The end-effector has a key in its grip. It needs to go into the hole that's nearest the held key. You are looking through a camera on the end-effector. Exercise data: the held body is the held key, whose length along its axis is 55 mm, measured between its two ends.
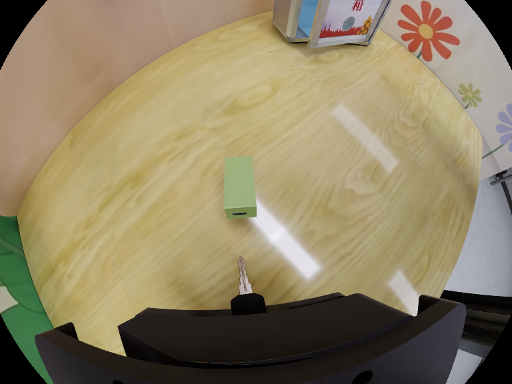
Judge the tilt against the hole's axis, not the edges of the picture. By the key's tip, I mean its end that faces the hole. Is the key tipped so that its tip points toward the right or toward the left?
Its tip points toward the left.
